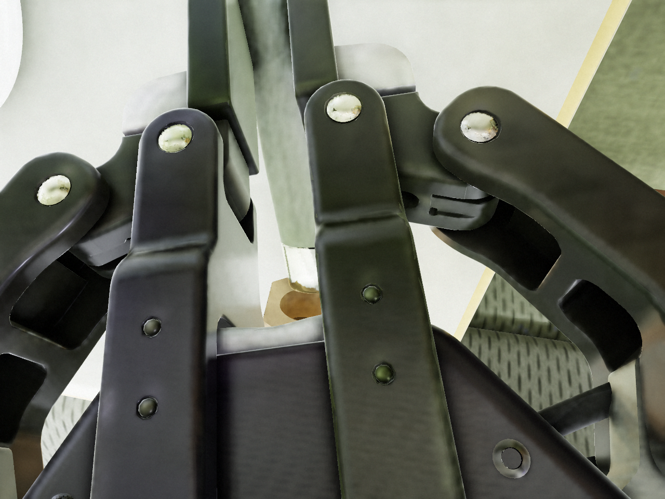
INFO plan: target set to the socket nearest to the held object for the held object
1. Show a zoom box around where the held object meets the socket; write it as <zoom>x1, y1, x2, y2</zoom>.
<zoom>160, 30, 500, 370</zoom>
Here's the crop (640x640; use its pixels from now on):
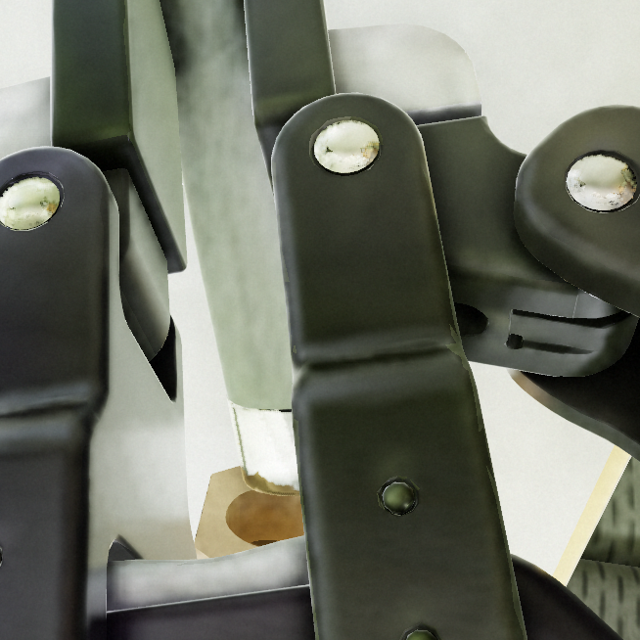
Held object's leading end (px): (295, 480)
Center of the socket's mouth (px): (280, 519)
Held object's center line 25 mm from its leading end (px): (270, 342)
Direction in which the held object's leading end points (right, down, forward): [0.12, 0.81, 0.57]
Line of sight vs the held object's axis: 52°
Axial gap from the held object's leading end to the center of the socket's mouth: 4 mm
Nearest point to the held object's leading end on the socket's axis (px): (280, 502)
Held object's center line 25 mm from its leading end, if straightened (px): (300, 369)
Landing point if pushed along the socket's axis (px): (294, 498)
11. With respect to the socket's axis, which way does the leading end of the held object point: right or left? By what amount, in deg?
10° right
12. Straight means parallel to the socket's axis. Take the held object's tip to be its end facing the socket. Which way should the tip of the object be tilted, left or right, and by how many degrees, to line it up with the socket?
Left, 10 degrees
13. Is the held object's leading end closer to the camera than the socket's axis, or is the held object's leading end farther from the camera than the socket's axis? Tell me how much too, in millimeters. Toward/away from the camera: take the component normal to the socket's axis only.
4 mm farther
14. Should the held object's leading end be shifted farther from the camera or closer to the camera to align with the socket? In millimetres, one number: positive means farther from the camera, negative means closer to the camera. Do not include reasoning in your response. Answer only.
-4
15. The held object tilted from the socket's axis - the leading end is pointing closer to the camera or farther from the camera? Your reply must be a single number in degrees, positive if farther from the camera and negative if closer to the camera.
-14
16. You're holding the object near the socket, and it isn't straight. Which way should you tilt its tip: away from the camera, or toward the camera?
away
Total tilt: 17°
